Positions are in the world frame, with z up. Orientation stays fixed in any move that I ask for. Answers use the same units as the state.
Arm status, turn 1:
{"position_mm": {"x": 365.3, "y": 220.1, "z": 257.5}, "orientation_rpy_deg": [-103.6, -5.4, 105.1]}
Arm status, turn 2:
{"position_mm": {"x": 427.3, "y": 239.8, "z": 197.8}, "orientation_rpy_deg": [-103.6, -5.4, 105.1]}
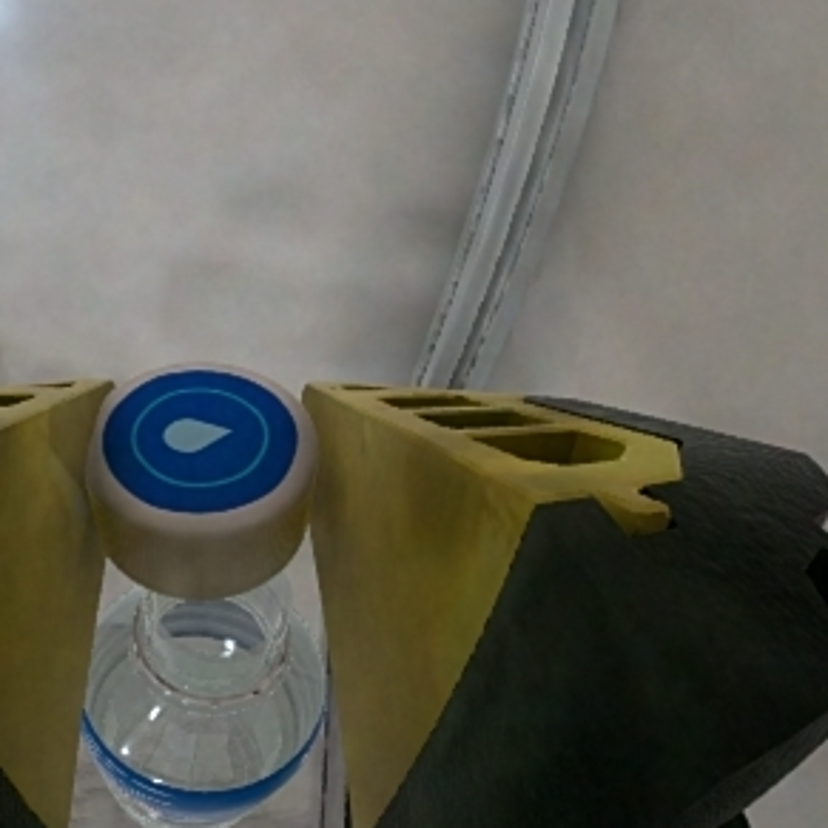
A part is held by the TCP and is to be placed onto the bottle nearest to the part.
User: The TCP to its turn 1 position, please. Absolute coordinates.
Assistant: {"x": 365.3, "y": 220.1, "z": 257.5}
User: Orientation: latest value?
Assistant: [-103.6, -5.4, 105.1]
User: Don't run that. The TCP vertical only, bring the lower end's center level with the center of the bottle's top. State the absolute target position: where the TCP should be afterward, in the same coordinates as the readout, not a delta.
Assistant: {"x": 427.3, "y": 239.8, "z": 175.1}
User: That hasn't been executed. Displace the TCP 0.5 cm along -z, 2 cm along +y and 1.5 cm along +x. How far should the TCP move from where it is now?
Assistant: {"x": 15.0, "y": 20.0, "z": -5.0}
